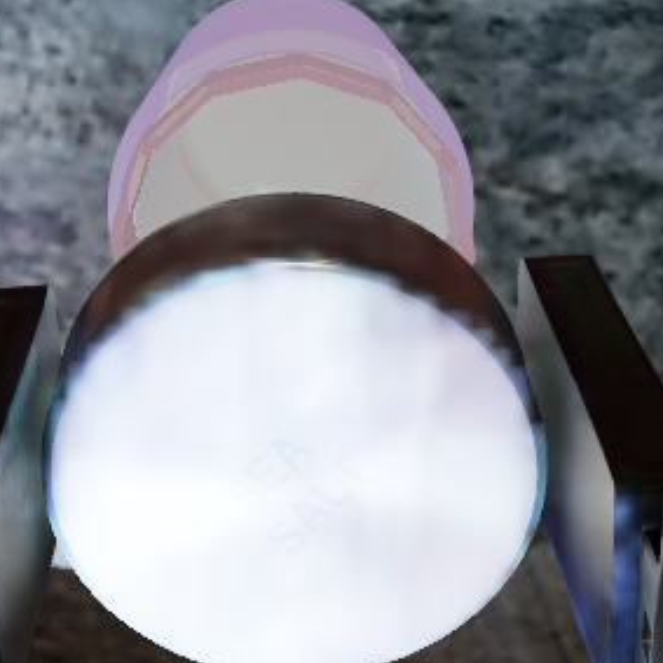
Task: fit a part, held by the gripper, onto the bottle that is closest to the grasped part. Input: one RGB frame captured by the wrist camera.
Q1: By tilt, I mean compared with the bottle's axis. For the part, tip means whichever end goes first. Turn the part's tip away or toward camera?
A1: away

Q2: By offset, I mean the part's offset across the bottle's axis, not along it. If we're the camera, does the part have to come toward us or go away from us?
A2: toward us

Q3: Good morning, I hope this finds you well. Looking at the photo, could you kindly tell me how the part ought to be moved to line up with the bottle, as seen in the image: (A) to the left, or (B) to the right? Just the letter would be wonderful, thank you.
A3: B
